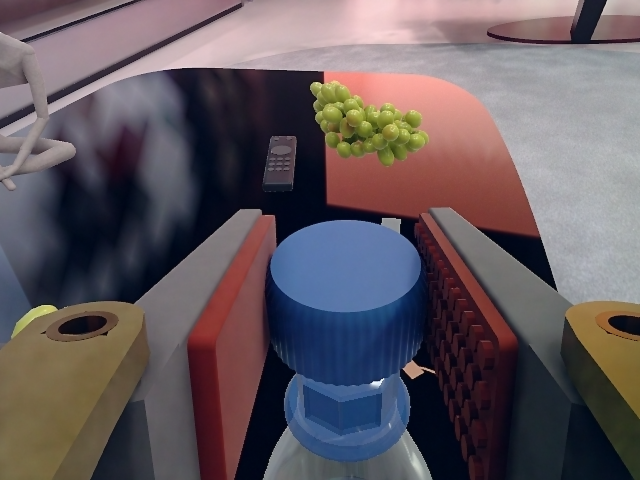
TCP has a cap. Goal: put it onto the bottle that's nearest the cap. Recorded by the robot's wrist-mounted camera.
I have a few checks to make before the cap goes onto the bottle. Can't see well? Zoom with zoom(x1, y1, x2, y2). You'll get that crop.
zoom(190, 130, 540, 480)
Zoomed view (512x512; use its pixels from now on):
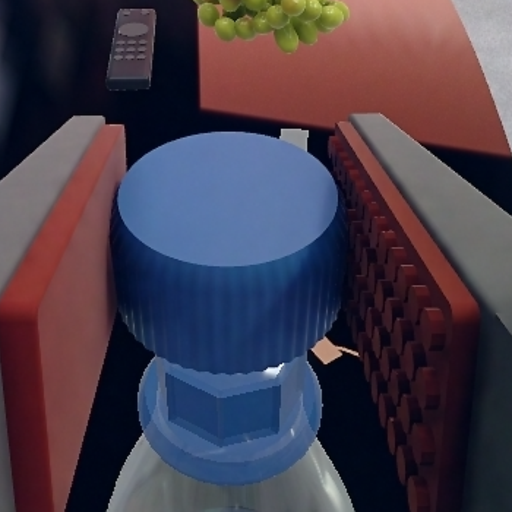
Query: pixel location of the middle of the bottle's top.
(229, 333)
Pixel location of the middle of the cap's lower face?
(228, 284)
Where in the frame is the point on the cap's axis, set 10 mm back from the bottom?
(227, 228)
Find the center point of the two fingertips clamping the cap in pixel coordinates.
(226, 197)
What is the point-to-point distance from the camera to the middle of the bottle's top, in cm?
12.5 cm
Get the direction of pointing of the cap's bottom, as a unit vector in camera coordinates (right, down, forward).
[0.04, 0.82, 0.58]
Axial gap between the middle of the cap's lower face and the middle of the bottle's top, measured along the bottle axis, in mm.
20.2 mm
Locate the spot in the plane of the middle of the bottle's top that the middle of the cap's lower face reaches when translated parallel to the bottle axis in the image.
(228, 379)
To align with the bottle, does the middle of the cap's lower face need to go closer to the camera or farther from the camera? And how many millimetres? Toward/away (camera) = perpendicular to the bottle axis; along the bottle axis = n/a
9.1 mm farther
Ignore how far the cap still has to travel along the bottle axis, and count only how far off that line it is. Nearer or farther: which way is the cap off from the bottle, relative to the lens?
Nearer
